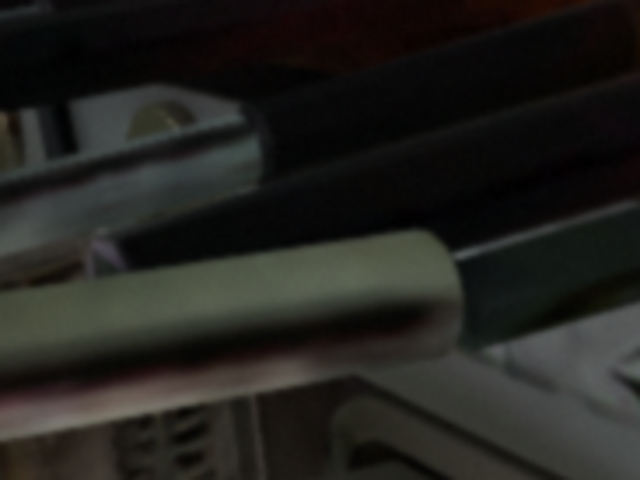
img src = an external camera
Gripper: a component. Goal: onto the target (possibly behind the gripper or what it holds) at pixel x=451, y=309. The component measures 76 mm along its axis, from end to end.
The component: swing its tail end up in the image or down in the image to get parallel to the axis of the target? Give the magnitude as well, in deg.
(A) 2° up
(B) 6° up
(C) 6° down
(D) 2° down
C
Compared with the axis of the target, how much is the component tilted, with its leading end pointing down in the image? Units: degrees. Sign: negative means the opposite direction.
6
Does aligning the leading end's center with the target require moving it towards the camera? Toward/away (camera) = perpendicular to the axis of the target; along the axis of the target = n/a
yes
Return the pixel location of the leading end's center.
[424, 294]
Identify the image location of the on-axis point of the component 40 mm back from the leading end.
[28, 361]
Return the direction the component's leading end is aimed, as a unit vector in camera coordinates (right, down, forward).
[0.92, -0.14, 0.36]
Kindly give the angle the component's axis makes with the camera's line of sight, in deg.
57°
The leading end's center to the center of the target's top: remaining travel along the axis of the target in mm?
1 mm
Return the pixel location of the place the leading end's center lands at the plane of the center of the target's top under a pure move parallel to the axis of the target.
[432, 292]
